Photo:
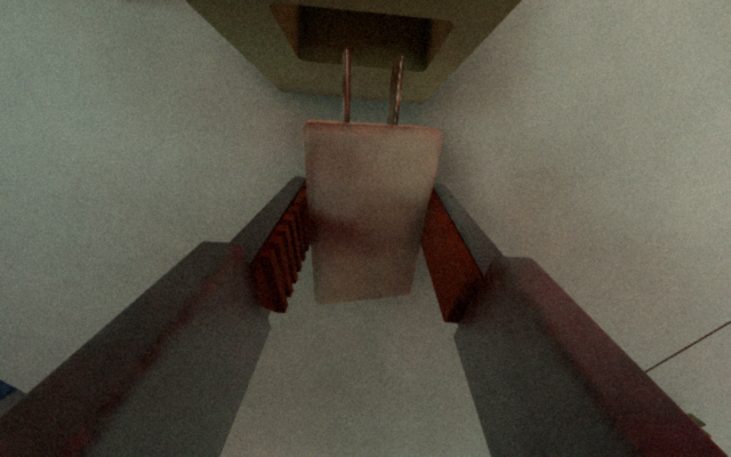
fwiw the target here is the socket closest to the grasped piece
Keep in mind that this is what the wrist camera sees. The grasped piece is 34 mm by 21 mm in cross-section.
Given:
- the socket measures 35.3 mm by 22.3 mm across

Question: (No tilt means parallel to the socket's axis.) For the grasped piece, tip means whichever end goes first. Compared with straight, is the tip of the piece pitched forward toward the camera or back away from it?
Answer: The tip is pitched forward toward the camera.
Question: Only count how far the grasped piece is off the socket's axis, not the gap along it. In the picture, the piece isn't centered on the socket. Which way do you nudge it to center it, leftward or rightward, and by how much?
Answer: Leftward, 2.7 mm
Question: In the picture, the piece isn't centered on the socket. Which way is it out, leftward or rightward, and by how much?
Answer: Rightward, 2.7 mm
